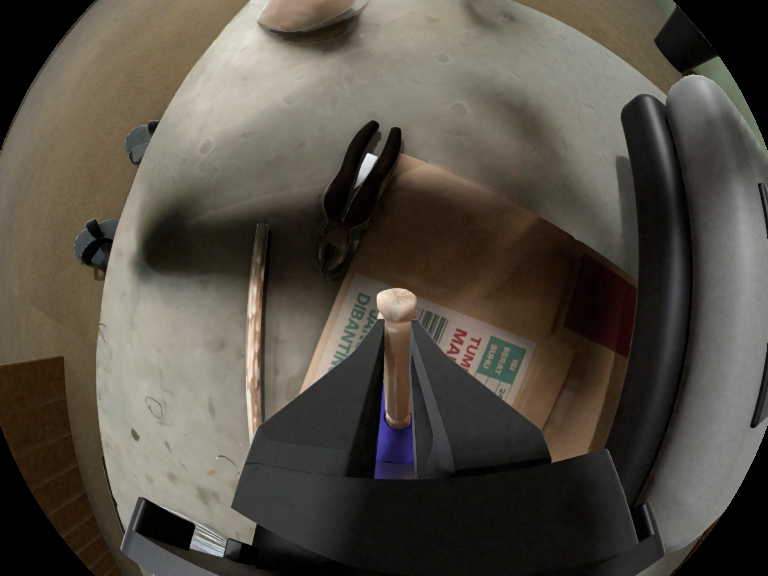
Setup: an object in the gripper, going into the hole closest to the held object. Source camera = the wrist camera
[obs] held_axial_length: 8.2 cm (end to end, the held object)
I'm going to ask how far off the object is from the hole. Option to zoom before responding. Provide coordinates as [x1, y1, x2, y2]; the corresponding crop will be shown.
[360, 340, 470, 450]
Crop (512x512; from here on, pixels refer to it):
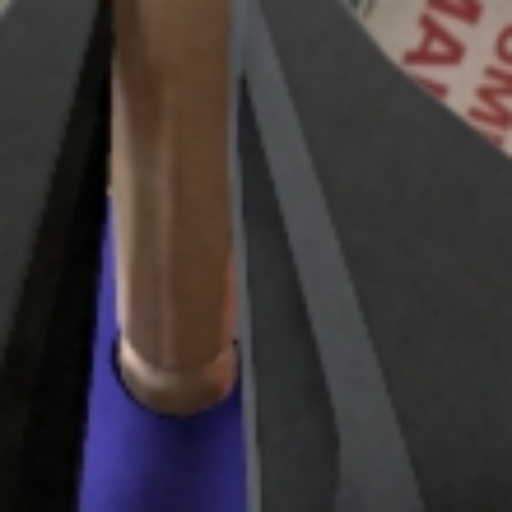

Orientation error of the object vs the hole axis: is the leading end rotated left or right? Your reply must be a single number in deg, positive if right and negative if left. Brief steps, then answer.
Leading end at [177, 370]
50 mm back along its center line: [174, 76]
If it were straight, that would be at [232, 106]
The difference has a component of 62.9 px left
At about 10.04 px/mm, that's 62.9 / 10.04 = 6.3 mm
Its back end leans asin(6.3 / 50) = 7° that way, so its leading end points right
=> 7

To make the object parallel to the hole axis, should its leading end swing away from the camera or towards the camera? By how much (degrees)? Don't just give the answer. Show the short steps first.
If it were straight, the object would be seen about 32° from end-on
It's seen about 36° from end-on
Its back end leans 36 - 32 = 4° away from the camera, so its leading end points towards the camera
=> 4 degrees away

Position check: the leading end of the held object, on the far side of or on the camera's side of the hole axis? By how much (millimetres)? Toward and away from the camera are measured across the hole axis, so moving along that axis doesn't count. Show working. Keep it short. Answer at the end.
Leading end at [177, 370], hole at [172, 364]
Gap along the axis ≈ 3.0 mm
Pushed straight in, it lands at [174, 382]
Its miss has a component of 17.4 px towards the camera
Scale that way ≈ 6.43 px/mm
Offset = 17.4 / 6.43 = 2.7 mm
=> 2.7 mm to the camera's side
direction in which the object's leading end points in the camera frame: [0.04, 0.89, 0.45]
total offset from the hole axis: 2.8 mm
